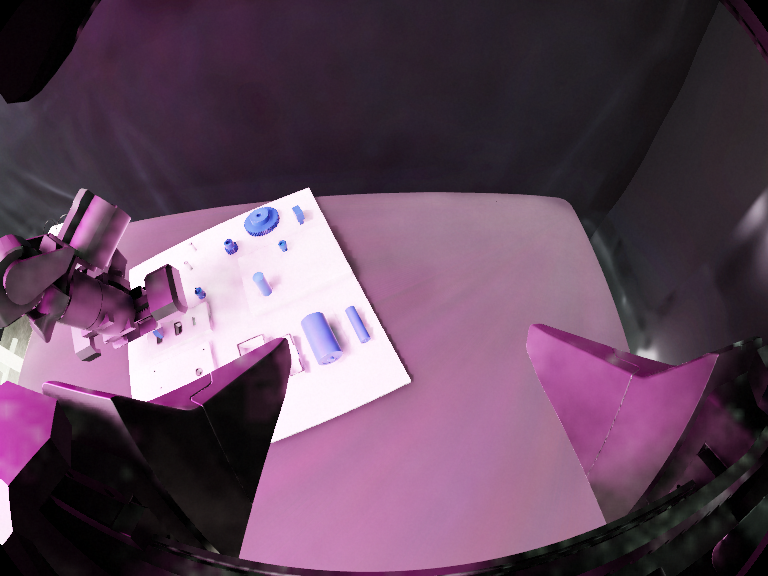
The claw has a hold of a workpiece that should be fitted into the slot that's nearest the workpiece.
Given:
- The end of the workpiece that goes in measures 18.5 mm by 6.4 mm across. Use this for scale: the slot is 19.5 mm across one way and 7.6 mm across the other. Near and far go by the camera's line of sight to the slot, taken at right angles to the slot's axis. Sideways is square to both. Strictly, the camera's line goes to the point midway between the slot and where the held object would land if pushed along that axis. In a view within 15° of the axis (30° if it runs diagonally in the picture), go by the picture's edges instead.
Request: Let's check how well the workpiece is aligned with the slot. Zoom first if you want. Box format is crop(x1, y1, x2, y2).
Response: crop(120, 260, 220, 360)
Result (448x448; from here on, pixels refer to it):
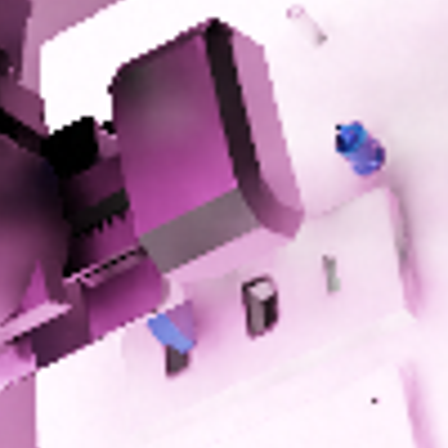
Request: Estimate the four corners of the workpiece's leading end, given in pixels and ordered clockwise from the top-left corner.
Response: [178, 308], [192, 301], [197, 346], [182, 354]
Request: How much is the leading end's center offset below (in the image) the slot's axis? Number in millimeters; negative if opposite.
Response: -7
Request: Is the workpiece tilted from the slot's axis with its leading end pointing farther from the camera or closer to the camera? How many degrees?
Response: Unclear from this view: somewhere between 23° closer and 4° farther. A closer look or another angle would help.
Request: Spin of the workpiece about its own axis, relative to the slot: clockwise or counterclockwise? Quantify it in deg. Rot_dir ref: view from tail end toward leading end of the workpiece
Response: Unclear from this view: probably between 5° clockwise and 24° counterclockwise. A closer look or another angle would help.
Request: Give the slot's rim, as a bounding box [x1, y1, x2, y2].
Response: [166, 317, 187, 374]
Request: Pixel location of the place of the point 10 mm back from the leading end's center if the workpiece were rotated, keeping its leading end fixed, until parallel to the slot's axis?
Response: [170, 314]
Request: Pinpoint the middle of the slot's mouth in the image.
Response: [176, 345]
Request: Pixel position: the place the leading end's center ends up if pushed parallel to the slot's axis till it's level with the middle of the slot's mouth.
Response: [189, 328]
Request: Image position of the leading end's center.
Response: [187, 327]
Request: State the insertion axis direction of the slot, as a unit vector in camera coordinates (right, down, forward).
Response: [0.03, 0.52, 0.85]
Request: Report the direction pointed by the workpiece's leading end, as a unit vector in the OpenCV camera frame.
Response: [0.04, 0.54, 0.84]
